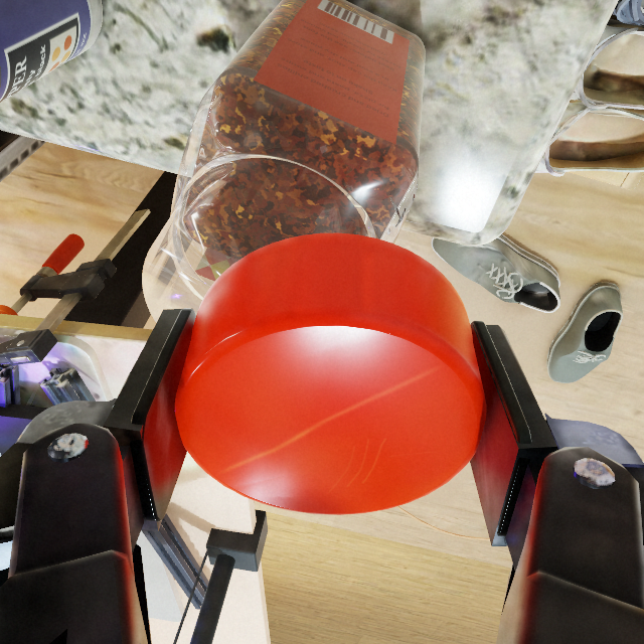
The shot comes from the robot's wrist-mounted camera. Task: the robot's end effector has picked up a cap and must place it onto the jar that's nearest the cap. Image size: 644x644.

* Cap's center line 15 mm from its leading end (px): [331, 405]
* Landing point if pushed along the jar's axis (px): [338, 314]
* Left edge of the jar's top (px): [140, 278]
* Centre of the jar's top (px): [251, 308]
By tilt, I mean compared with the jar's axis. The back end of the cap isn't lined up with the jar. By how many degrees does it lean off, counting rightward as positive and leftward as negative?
+7°
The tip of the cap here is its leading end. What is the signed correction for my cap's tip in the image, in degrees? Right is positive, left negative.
7°
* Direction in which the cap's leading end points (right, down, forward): [0.02, -0.66, 0.76]
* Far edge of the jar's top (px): [237, 380]
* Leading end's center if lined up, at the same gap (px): [239, 342]
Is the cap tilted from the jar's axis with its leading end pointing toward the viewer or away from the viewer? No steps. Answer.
Away
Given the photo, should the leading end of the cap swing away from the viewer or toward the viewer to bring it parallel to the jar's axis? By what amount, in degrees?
2° toward
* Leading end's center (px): [331, 349]
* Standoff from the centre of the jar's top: 0.0111 m
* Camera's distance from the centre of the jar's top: 13.0 cm
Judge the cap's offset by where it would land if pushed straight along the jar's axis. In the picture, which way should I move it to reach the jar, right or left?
left
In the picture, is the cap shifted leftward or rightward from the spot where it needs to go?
It's shifted rightward.
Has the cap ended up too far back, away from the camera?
No
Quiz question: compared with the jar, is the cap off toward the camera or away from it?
Toward it
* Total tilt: 7°
